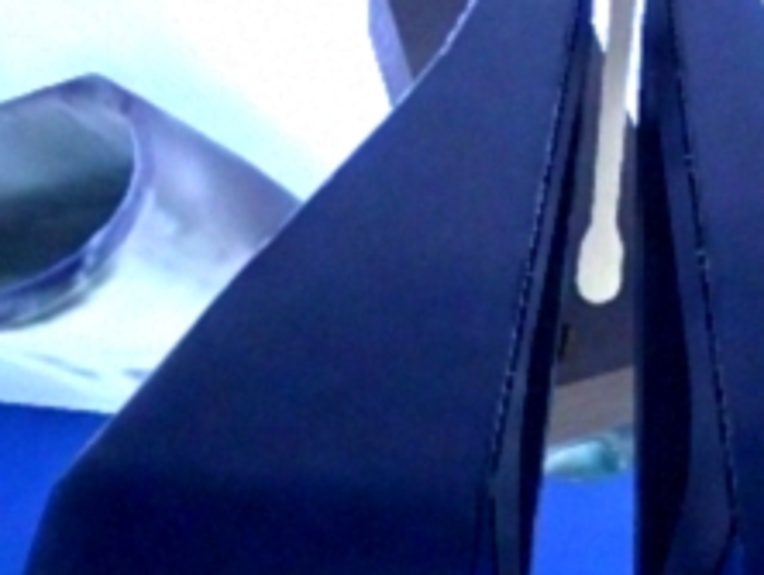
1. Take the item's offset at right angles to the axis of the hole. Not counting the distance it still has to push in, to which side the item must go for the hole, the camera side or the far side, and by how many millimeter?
To the camera side, 3.6 mm.
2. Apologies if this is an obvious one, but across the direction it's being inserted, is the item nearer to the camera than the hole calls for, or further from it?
further
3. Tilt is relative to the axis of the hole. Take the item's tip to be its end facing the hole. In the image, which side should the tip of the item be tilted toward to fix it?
Left
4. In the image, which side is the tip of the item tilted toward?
Right
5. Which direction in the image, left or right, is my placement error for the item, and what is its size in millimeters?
Right, 3.4 mm
